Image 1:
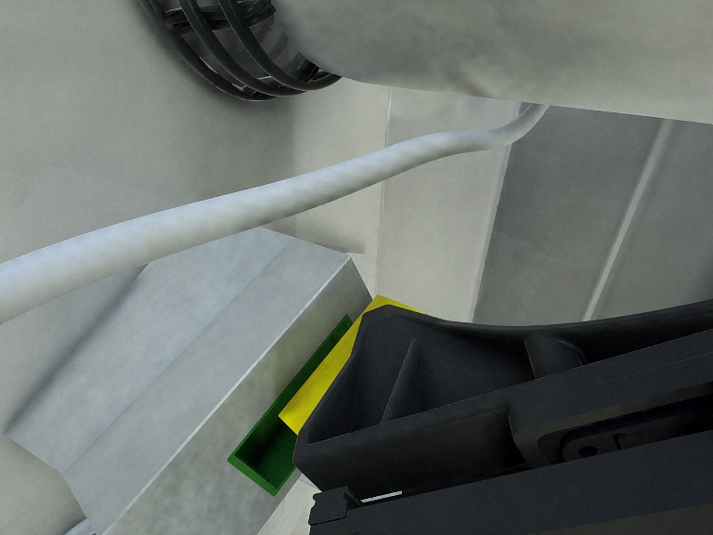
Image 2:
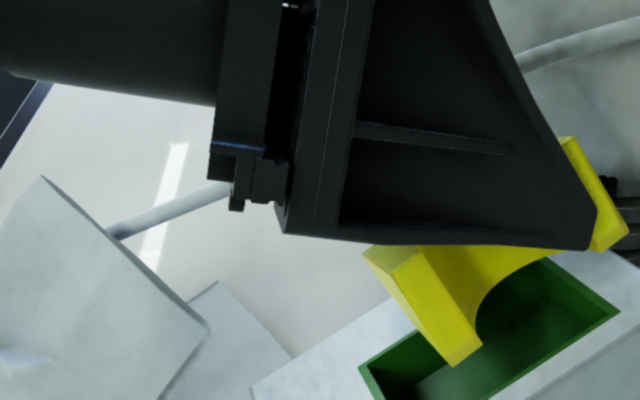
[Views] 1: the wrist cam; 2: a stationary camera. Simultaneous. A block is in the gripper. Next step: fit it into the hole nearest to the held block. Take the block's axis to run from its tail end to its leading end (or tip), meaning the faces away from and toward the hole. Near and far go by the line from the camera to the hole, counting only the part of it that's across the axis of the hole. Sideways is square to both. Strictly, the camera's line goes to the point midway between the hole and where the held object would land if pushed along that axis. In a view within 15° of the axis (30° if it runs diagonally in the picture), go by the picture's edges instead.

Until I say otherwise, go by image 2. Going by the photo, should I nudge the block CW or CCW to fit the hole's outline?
Nudge it 2° CW.
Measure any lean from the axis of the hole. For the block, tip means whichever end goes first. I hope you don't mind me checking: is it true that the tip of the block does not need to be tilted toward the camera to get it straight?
Yes
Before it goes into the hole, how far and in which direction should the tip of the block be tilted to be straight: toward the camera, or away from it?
13° away from the camera
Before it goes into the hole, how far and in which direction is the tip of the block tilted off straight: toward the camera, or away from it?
13° toward the camera
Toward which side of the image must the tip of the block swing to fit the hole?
Left
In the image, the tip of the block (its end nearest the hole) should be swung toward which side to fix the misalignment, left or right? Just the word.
left
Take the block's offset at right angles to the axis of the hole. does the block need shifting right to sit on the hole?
no
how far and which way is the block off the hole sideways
16.3 mm right
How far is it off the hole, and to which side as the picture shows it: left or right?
16.3 mm to the right
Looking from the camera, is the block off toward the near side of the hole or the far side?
Far side
